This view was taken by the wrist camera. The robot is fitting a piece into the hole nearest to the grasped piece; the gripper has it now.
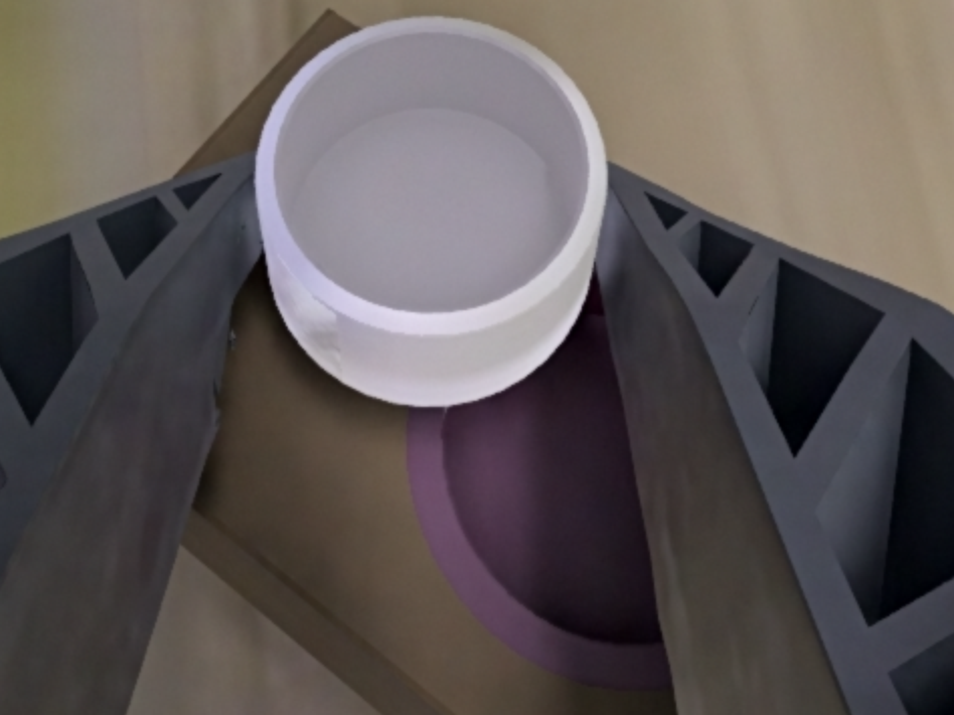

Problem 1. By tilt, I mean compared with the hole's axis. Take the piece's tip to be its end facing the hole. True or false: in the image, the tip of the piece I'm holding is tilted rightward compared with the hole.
True

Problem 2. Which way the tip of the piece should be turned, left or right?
It should be turned to the left.

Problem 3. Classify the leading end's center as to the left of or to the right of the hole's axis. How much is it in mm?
19 mm left

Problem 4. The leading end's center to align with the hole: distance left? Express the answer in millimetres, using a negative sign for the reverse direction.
-19

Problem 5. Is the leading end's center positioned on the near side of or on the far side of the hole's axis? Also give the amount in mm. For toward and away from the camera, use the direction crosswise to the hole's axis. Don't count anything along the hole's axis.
6 mm to the far side
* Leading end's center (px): [430, 244]
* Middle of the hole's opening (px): [613, 443]
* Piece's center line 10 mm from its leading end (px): [431, 185]
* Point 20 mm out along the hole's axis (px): [655, 350]
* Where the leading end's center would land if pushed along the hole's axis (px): [422, 304]
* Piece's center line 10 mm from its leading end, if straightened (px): [438, 186]
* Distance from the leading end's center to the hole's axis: 20 mm
